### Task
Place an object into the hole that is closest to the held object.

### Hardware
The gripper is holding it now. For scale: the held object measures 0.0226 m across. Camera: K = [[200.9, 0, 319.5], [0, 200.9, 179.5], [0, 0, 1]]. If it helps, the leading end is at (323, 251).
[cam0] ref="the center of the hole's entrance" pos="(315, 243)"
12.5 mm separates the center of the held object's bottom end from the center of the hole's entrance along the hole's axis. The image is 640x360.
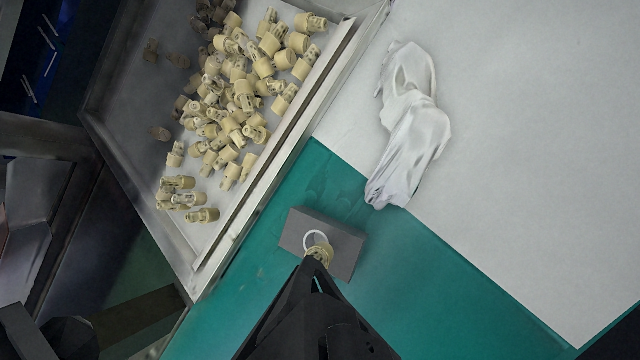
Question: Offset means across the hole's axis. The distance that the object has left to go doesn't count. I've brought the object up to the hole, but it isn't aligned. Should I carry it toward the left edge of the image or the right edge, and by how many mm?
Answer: The left edge, 13 mm
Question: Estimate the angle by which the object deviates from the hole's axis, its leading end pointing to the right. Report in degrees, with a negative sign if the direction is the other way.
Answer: -3
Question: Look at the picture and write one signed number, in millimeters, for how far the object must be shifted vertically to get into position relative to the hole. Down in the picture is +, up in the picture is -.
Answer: -3 mm
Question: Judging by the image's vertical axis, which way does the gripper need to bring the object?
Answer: Up
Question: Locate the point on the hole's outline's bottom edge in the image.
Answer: (315, 255)
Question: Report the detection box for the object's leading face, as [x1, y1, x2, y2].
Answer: [313, 241, 333, 262]
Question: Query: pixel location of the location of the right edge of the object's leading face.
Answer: (333, 252)
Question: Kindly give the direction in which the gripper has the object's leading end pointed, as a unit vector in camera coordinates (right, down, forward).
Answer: [0.31, 0.00, 0.95]
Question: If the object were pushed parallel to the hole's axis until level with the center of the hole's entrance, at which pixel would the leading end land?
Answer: (327, 248)
